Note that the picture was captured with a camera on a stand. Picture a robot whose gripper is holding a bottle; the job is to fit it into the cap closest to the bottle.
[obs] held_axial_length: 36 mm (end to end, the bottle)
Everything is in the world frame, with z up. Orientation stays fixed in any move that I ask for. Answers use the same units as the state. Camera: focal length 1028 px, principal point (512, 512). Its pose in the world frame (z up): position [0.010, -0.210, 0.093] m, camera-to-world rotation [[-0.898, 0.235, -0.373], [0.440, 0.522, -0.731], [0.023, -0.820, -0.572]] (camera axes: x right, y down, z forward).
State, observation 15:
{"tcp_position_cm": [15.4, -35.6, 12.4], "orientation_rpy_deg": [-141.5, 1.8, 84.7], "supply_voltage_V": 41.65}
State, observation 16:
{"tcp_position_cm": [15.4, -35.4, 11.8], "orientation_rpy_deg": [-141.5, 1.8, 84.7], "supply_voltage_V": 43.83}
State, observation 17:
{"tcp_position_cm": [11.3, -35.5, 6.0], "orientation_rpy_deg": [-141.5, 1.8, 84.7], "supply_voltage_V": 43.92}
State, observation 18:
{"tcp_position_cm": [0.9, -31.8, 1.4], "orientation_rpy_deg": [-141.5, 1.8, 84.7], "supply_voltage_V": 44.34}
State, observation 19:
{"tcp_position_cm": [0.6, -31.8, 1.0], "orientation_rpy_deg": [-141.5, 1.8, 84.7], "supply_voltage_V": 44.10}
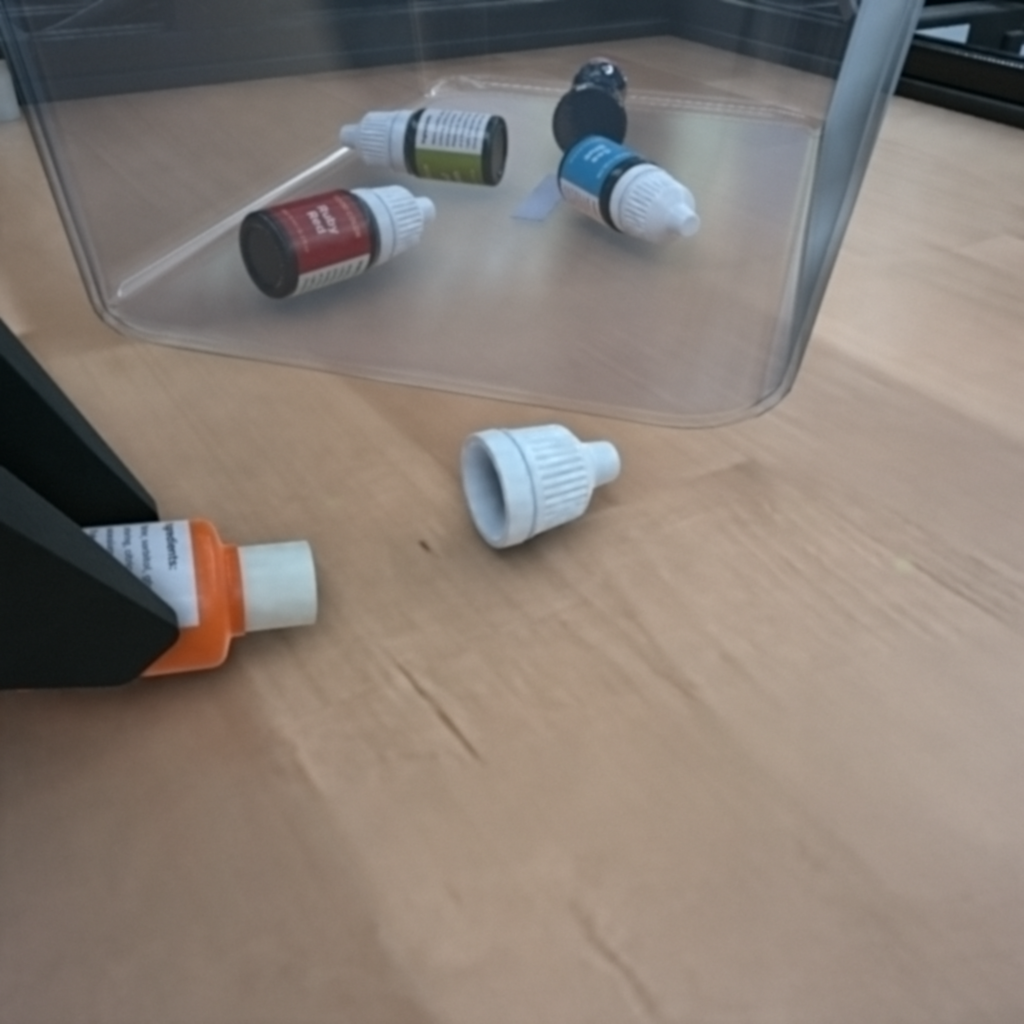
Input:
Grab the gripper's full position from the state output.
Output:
[0.6, -31.8, 1.0]
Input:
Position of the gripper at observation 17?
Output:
[11.3, -35.5, 6.0]
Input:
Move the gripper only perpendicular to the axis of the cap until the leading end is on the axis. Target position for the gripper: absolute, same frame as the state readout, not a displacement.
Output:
[0.6, -32.6, 1.2]
